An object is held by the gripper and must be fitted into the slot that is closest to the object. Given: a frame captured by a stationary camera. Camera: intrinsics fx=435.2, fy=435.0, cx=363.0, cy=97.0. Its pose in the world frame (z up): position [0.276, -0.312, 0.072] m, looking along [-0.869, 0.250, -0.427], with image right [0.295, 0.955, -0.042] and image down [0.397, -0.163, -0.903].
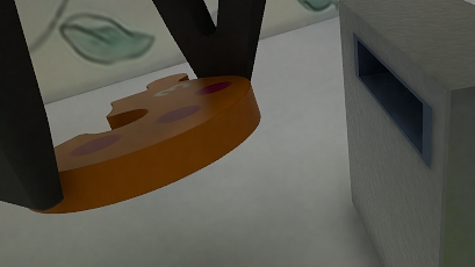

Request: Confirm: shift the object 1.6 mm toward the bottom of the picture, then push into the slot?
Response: Not yet. Swing the object's back end 6° toward the top of the picture and 8° to the near side, pivoting on its leading end. Twist it 8° clockwise, as seen from its back end. Then make that move, and slide it straight in.
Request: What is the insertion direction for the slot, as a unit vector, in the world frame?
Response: [0.00, 1.00, 0.00]
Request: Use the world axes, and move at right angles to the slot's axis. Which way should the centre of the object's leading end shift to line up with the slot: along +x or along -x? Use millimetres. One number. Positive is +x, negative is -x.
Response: 0.8
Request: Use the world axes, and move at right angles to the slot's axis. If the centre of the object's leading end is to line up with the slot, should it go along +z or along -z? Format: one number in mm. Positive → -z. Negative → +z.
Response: 1.4
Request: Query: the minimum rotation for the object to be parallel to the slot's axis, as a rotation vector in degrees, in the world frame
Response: [-8, 0, 5]
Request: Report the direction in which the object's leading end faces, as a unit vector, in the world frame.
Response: [0.08, 0.99, 0.15]
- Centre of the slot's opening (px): (384, 87)
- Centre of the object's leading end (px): (255, 102)
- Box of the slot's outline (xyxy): [357, 38, 423, 155]
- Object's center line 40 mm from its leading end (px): (73, 150)
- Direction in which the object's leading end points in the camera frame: [0.96, -0.26, 0.12]
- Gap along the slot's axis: 30.7 mm
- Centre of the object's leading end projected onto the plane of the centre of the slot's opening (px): (383, 81)
